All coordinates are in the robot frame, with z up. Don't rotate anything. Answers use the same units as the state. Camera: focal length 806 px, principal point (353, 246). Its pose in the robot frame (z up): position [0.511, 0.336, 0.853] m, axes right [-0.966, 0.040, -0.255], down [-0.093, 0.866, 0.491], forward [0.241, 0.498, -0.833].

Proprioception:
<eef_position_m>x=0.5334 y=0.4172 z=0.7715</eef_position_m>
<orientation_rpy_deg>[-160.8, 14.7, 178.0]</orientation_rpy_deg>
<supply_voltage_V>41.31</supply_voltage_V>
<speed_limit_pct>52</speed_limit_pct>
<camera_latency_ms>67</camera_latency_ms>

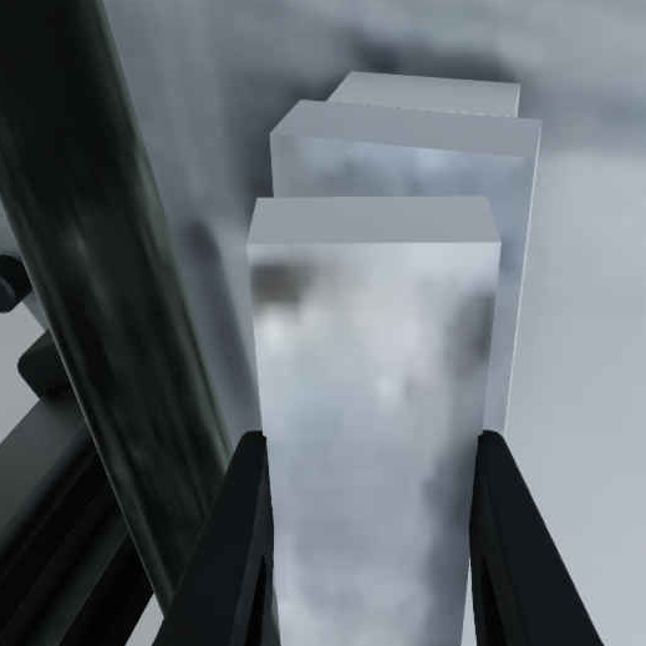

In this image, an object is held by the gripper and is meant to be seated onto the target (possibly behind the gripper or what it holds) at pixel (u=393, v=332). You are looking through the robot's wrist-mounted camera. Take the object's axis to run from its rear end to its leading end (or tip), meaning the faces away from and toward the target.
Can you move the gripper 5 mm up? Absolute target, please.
x=0.5334 y=0.4172 z=0.7765
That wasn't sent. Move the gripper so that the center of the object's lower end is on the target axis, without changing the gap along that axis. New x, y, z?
x=0.5372 y=0.4234 z=0.7715
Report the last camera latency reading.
67 ms
